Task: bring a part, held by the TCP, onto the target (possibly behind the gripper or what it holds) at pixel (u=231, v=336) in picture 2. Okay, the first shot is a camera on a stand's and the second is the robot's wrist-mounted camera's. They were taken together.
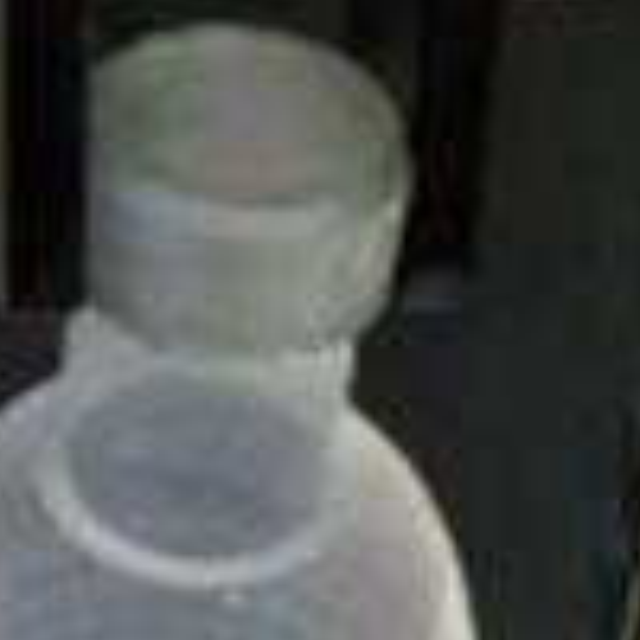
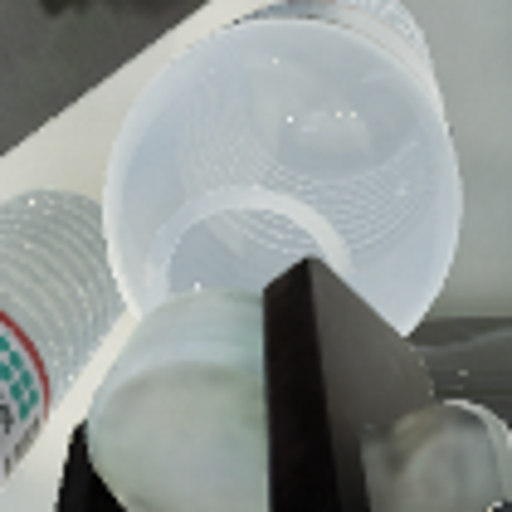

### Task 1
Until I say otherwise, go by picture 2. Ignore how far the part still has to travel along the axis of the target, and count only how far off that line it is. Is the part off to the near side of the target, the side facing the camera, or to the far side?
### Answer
far
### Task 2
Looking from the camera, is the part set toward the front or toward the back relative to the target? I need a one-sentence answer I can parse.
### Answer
It is set toward the back.
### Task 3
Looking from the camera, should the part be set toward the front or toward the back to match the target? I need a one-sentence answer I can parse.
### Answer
It should be set toward the front.
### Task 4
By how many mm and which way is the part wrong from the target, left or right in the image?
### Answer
2.3 mm right
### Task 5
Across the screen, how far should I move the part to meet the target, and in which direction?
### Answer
2.3 mm to the left
